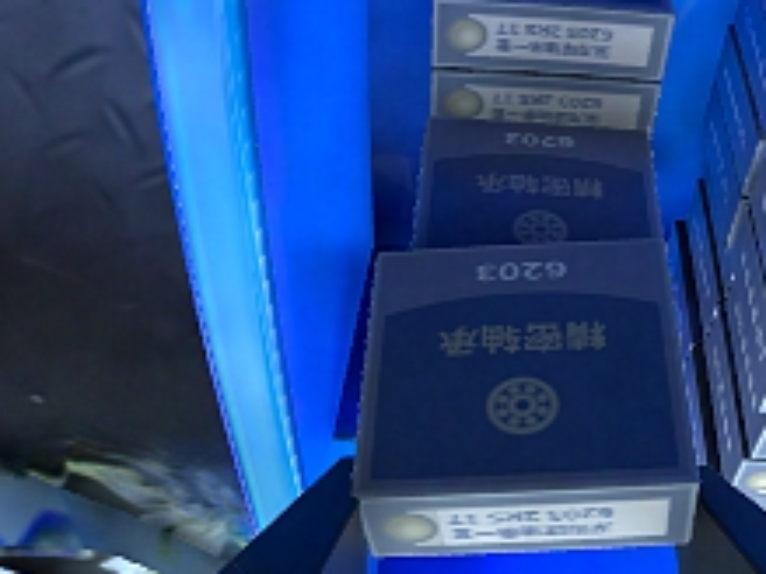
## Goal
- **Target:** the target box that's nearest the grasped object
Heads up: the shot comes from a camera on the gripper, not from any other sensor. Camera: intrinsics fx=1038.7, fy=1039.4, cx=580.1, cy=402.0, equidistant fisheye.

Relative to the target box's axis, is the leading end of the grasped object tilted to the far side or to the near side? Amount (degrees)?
Far side, 1.0 degrees

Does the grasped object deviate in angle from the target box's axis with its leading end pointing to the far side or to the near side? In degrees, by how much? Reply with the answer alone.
Far side, 1.0 degrees

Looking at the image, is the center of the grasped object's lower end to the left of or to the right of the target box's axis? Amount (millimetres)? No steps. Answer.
Left, 4.3 mm

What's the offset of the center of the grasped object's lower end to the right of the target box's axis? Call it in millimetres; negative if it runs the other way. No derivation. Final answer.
-4.3

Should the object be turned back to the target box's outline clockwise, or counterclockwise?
clockwise

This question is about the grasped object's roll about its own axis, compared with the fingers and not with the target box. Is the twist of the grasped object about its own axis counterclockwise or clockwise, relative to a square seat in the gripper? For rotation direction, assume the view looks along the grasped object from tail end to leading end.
Counterclockwise

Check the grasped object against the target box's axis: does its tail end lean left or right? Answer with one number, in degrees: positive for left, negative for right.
-0.5

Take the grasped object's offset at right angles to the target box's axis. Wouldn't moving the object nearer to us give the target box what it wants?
No

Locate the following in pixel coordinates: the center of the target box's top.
[545, 98]

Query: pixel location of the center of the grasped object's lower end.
[523, 279]

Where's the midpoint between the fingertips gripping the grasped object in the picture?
[538, 479]

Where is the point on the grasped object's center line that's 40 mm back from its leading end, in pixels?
[526, 489]

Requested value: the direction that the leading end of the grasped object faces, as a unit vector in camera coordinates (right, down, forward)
[-0.05, -0.79, 0.61]

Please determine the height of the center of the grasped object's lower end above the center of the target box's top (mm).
51.5 mm

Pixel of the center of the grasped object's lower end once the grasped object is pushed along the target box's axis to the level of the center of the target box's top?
[523, 90]
